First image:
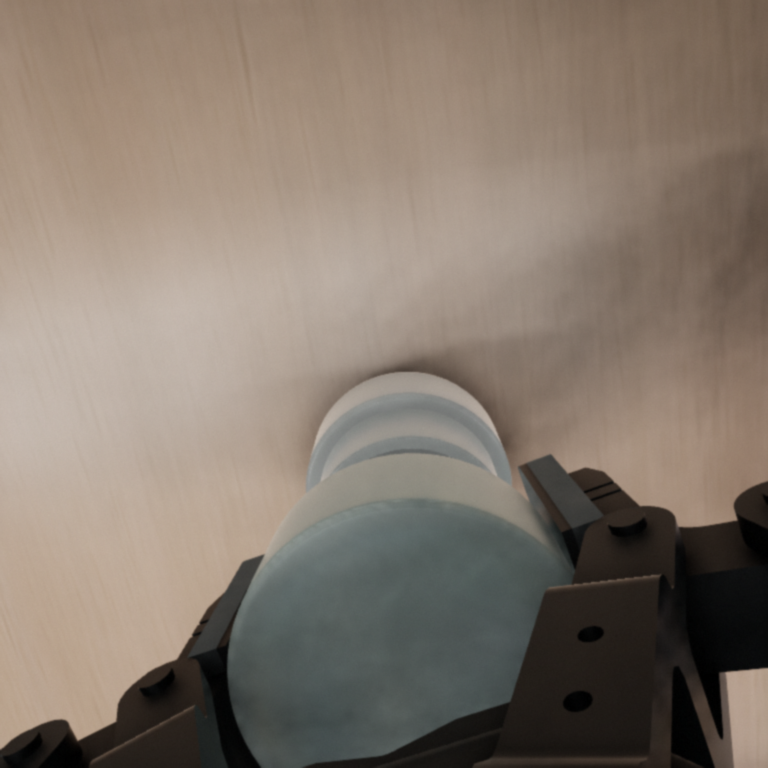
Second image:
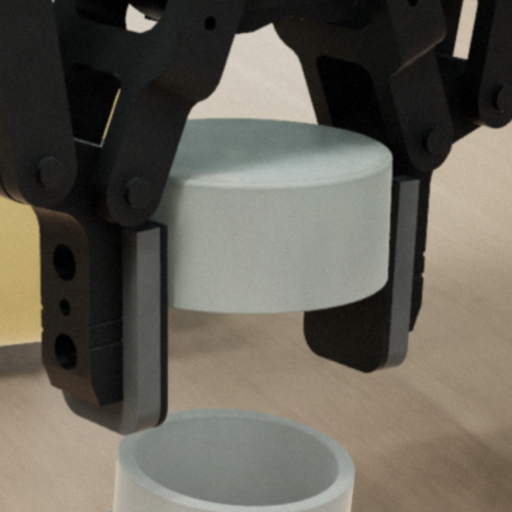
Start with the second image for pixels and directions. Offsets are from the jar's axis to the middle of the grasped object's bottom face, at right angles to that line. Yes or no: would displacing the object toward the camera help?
Yes

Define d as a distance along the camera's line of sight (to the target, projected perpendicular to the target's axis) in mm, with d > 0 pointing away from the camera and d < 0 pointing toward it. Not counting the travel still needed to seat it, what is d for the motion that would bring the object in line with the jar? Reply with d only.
-4.2

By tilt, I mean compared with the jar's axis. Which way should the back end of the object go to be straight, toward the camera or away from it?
Toward the camera, by 5.6°.

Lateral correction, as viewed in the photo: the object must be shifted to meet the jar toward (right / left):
Right

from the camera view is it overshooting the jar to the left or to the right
to the left

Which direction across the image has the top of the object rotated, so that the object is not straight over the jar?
Left

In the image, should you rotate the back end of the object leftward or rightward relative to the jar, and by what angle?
Rightward, 3.9°

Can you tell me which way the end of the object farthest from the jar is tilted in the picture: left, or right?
Left
